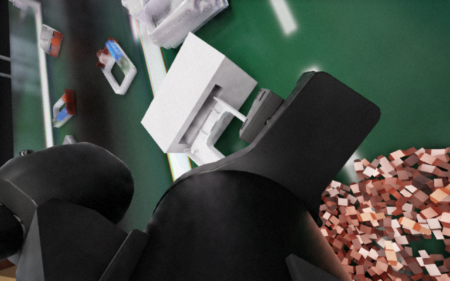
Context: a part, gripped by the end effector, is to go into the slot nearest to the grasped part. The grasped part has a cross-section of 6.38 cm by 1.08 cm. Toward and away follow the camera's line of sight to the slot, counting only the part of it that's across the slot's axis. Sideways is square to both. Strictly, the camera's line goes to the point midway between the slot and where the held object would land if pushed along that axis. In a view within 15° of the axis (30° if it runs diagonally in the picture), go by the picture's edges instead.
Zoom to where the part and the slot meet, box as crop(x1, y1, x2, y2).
crop(160, 50, 280, 170)
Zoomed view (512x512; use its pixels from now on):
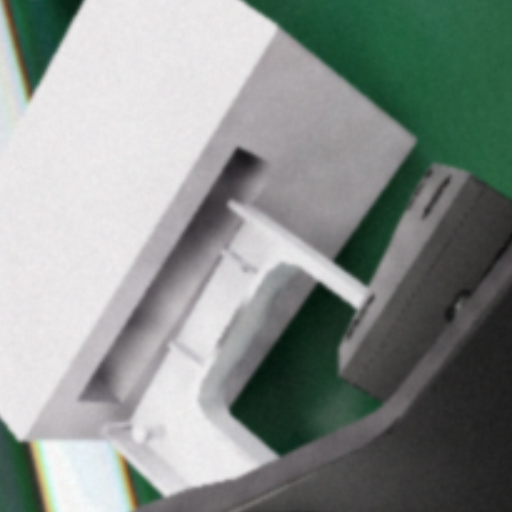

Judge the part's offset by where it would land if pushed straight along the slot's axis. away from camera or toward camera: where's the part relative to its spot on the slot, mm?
away from camera, 7.1 mm

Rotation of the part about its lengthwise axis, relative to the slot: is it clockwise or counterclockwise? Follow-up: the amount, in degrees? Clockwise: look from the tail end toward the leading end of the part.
counterclockwise, 1°

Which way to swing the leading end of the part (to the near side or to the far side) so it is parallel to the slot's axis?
far side

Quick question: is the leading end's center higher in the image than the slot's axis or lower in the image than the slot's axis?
lower

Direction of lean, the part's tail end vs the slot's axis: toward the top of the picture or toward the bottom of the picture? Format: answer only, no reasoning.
up

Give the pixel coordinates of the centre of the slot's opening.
[174, 286]

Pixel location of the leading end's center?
[175, 323]

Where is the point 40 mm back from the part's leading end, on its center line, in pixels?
[300, 427]

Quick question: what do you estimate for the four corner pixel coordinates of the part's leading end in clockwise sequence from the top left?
[230, 199], [255, 207], [127, 430], [99, 433]

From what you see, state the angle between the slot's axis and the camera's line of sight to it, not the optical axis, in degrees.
54°

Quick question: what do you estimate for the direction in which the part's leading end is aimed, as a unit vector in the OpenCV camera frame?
[-0.72, -0.59, 0.37]

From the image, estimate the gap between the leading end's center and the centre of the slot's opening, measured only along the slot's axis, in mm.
2.5 mm

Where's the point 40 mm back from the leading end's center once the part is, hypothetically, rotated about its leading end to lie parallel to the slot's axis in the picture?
[286, 435]

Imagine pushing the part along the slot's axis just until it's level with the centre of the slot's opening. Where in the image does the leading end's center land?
[169, 316]

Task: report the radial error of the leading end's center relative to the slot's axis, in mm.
9.2 mm
